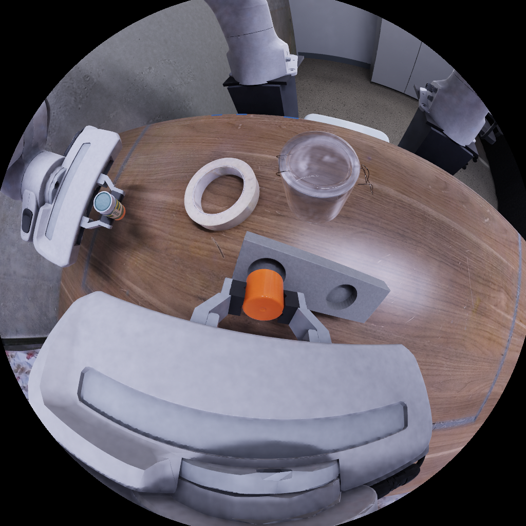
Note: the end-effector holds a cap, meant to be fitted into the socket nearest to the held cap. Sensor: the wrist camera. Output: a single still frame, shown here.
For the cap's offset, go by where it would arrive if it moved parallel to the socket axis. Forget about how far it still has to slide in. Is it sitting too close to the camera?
Yes
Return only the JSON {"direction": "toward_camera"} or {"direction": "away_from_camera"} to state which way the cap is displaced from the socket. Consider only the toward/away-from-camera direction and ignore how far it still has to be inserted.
{"direction": "toward_camera"}
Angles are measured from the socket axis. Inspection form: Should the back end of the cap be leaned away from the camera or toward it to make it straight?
The back end should be leaned 9° toward the camera.
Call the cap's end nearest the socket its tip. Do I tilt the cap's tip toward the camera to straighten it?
No.
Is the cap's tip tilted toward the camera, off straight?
Yes.
